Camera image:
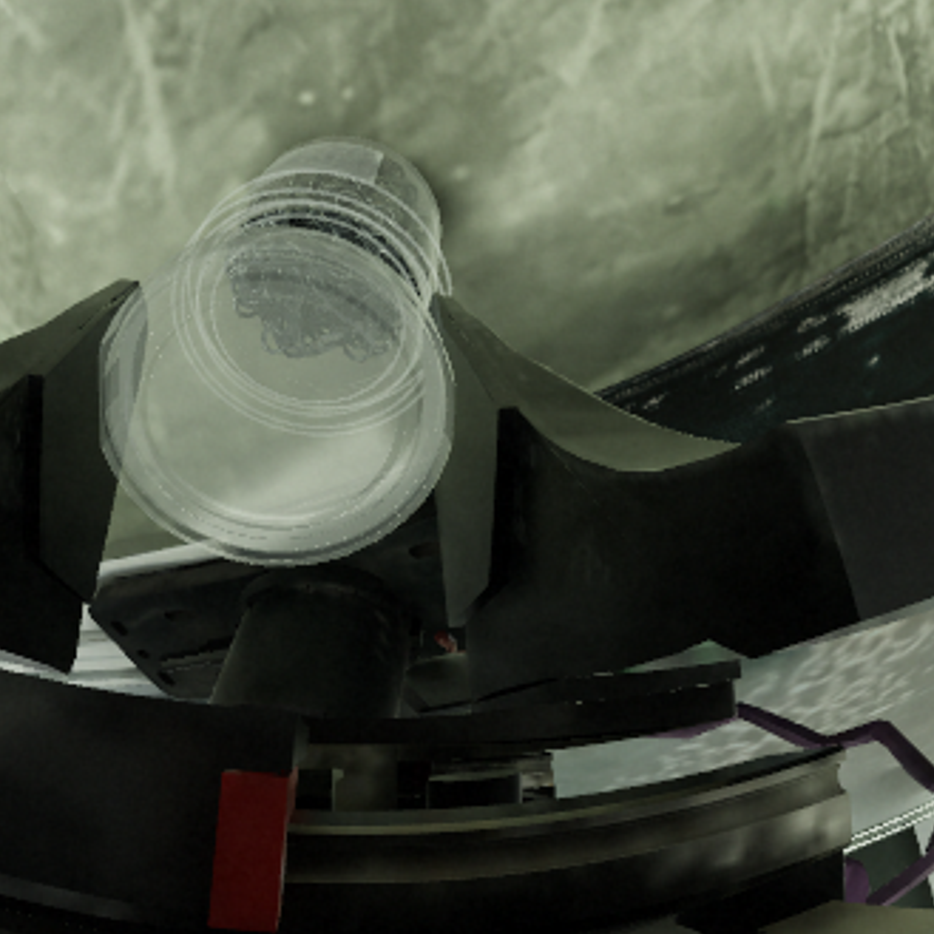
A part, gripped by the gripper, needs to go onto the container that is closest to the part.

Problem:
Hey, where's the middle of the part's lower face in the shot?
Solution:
[276, 391]
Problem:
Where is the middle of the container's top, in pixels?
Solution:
[305, 323]
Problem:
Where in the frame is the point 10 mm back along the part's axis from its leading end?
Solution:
[271, 415]
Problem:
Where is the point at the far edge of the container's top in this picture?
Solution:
[270, 409]
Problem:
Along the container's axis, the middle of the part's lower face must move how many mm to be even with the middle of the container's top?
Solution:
28.9 mm
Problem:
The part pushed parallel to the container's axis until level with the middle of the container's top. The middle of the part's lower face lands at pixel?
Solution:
[308, 312]
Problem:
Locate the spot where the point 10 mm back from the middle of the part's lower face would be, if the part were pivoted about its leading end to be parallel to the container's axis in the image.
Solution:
[262, 424]
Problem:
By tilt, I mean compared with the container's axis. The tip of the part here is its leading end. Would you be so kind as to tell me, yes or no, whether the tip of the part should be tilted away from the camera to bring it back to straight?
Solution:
No
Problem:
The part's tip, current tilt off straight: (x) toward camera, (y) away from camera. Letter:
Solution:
y
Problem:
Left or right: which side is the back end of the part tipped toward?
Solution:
Right
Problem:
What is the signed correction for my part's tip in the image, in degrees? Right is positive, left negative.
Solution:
5°
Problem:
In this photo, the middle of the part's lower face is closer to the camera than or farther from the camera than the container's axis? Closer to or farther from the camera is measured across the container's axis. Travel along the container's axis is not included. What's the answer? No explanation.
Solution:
Closer
